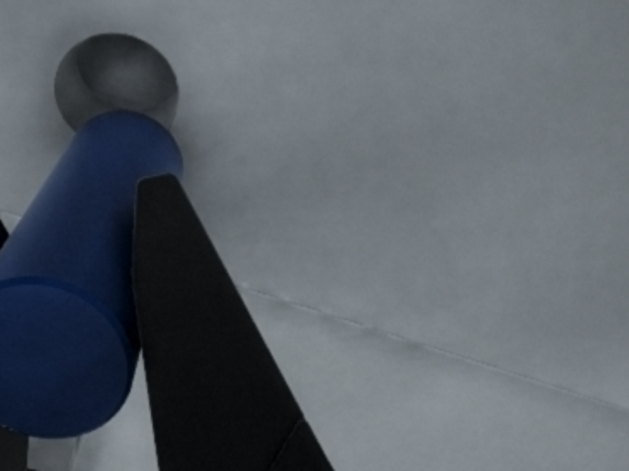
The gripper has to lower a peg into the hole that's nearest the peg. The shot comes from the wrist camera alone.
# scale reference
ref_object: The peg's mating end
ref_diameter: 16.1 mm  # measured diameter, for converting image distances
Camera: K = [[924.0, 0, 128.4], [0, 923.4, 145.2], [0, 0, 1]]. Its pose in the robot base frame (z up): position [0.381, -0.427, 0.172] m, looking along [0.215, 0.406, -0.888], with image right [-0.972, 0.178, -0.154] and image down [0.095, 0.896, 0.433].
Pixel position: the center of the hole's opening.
(115, 93)

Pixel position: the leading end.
(125, 165)

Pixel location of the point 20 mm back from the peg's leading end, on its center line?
(100, 224)

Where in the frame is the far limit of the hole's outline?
(96, 145)

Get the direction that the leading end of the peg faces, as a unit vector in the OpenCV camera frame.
[0.14, -0.32, 0.94]

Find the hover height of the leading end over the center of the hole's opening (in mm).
3

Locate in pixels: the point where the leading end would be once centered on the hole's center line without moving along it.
(112, 101)

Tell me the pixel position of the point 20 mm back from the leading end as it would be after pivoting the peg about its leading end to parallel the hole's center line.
(98, 242)

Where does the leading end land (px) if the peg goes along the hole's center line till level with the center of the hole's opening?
(128, 156)

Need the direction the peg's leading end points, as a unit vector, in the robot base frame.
[0.04, 0.12, -0.99]

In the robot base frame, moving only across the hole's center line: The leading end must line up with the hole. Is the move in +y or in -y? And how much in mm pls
10 mm -y

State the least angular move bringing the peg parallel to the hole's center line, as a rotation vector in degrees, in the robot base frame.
[-7, 2, 0]

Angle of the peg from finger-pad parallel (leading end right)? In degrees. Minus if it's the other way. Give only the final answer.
1

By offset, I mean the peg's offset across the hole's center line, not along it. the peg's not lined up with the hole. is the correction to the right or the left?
to the left

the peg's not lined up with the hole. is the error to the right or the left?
to the right

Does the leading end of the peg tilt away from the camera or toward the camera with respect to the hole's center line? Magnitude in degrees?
7° away

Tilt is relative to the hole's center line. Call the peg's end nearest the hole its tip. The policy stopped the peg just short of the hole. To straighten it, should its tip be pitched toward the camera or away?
Its tip should be pitched toward the camera.

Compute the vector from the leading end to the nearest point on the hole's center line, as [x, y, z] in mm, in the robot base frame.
[0.0, -9.5, 0.0]

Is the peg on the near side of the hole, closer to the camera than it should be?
No

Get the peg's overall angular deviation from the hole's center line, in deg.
7
